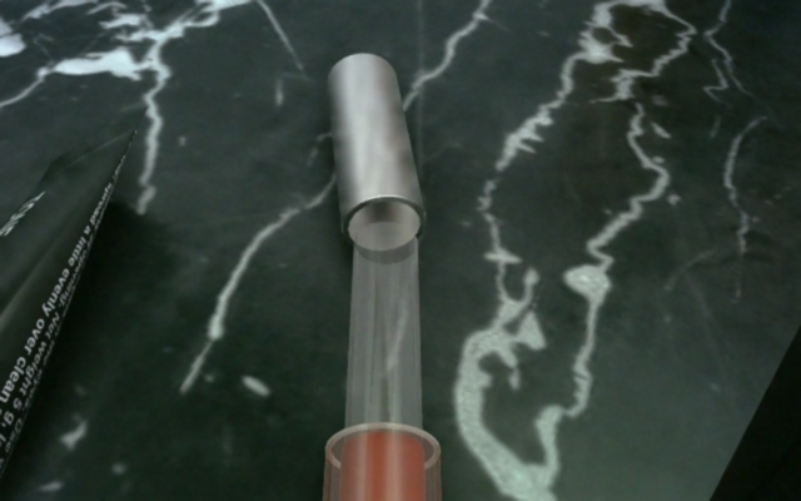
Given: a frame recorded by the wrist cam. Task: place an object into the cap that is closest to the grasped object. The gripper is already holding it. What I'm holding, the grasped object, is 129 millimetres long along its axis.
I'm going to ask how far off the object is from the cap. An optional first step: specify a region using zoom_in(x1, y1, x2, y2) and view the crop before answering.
zoom_in(200, 170, 500, 470)
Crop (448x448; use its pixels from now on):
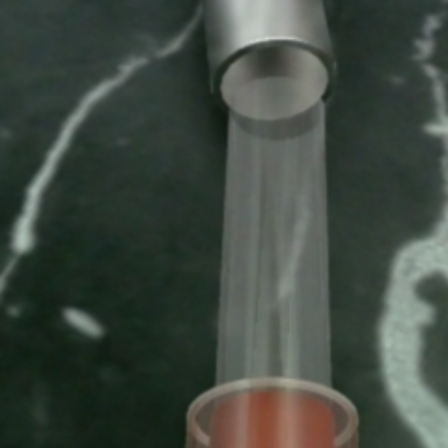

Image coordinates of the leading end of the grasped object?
(276, 109)

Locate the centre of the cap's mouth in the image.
(274, 84)

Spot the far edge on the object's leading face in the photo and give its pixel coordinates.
(281, 139)

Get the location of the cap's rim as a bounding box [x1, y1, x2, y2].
[221, 46, 327, 119]

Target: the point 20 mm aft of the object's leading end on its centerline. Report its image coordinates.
(274, 260)

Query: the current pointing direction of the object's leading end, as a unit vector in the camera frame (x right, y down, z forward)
[0.00, -0.75, 0.66]

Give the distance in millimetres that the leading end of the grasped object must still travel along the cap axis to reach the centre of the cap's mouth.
1.8 mm

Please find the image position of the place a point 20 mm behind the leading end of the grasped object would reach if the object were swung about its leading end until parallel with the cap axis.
(300, 259)

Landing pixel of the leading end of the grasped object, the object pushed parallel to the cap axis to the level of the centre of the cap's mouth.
(275, 96)

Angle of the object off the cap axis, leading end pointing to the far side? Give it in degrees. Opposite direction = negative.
1

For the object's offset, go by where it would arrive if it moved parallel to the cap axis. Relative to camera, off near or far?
Far

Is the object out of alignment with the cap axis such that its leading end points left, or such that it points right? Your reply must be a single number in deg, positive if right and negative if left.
7

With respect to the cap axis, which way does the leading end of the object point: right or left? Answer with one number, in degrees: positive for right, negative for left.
7
